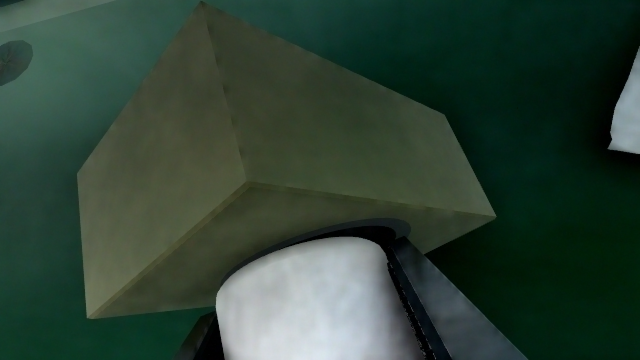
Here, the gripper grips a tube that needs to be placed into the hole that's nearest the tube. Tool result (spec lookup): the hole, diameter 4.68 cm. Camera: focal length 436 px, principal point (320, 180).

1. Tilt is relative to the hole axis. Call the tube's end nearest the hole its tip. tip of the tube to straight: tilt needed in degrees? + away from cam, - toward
-4.6°

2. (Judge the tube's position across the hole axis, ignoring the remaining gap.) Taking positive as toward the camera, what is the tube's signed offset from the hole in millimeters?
+8.9 mm

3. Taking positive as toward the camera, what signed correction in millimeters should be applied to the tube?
-8.9 mm

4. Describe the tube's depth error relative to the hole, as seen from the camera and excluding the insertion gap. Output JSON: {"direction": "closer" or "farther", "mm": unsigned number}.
{"direction": "closer", "mm": 8.9}

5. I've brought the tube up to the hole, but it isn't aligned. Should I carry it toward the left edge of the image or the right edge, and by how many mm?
The right edge, 5.5 mm
